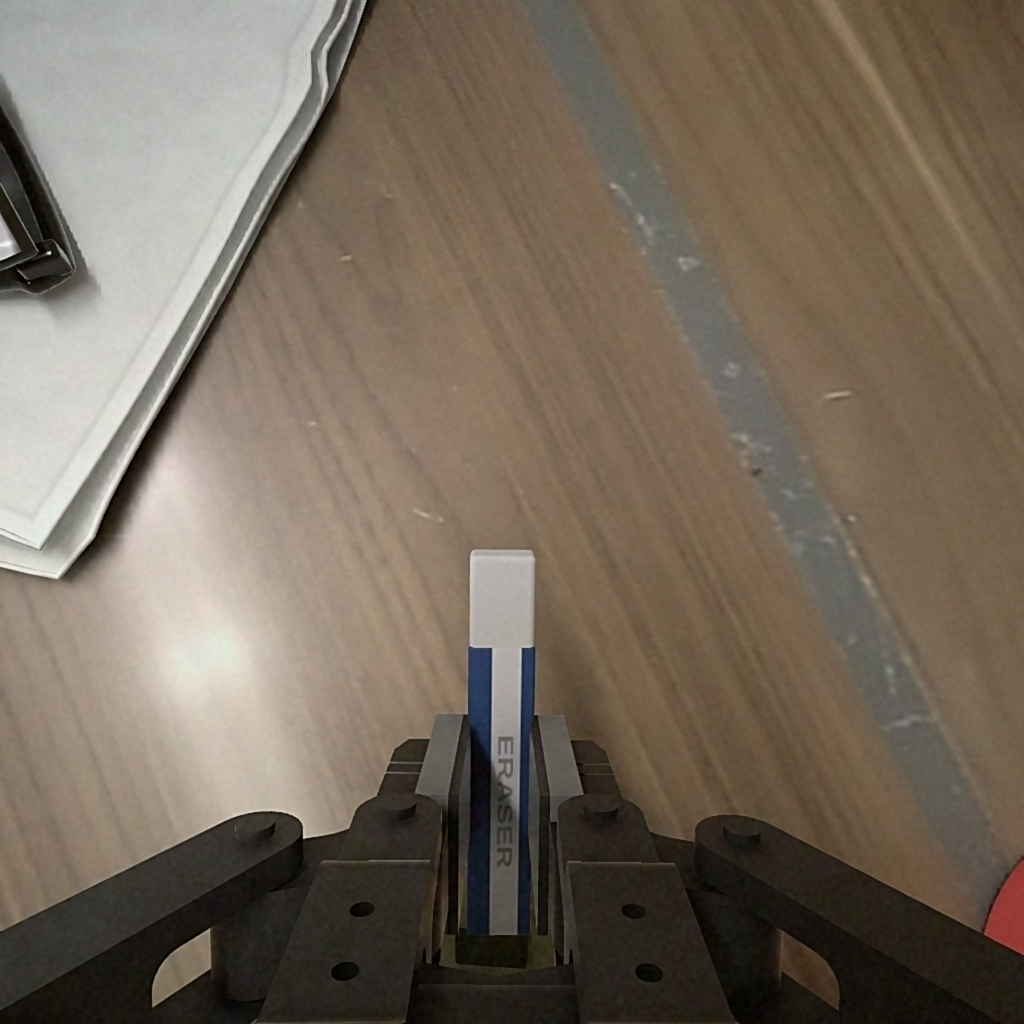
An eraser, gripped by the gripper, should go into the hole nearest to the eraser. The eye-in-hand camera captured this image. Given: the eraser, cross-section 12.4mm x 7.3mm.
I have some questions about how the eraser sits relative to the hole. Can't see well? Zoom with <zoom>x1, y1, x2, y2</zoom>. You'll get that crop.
<zoom>360, 670, 650, 960</zoom>
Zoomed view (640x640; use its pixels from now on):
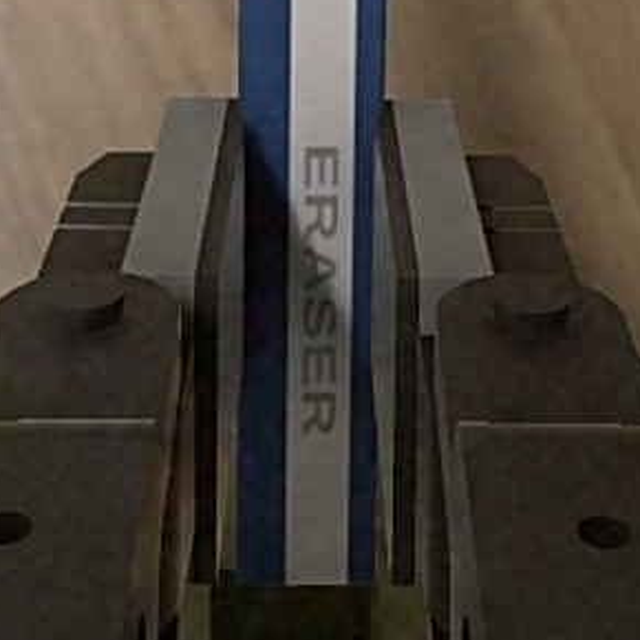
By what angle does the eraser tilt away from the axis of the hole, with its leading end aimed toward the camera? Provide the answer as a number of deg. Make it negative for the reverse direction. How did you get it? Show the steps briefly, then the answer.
If it were straight, the eraser would be seen about 55° from end-on
It's seen about 54° from end-on
Its back end leans 55 - 54 = 1° toward the camera, so its leading end points away from the camera
So: -1
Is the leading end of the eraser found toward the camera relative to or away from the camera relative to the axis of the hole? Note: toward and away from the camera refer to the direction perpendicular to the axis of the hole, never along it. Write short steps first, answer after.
Leading end at (305, 560), hole at (296, 613)
Gap along the axis ≈ 3.8 mm
Pushed straight in, it lands at (299, 599)
Its miss has a component of 14.2 px away from the camera
Scale that way ≈ 7.58 px/mm
Offset = 14.2 / 7.58 = 1.9 mm
So: away
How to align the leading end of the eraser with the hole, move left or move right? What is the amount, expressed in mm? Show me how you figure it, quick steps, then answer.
Leading end at (305, 560), hole at (296, 613)
Gap along the axis ≈ 3.8 mm
Pushed straight in, it lands at (299, 599)
Its miss has a component of 1.2 px right
Scale that way ≈ 11.18 px/mm
Offset = 1.2 / 11.18 = 0.1 mm
So: left, 0.1 mm
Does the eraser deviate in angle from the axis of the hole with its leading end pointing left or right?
right
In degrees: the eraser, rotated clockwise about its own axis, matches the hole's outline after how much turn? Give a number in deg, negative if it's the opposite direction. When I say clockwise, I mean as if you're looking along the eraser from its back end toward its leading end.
-2
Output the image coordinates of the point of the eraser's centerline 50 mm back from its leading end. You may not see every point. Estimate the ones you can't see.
(311, 26)
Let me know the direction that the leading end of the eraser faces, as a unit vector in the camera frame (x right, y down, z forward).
[-0.01, 0.99, 0.14]
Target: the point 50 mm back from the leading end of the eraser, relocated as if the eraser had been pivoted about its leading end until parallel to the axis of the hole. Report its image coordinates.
(378, 30)
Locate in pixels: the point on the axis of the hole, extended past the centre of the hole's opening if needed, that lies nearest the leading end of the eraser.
(302, 574)
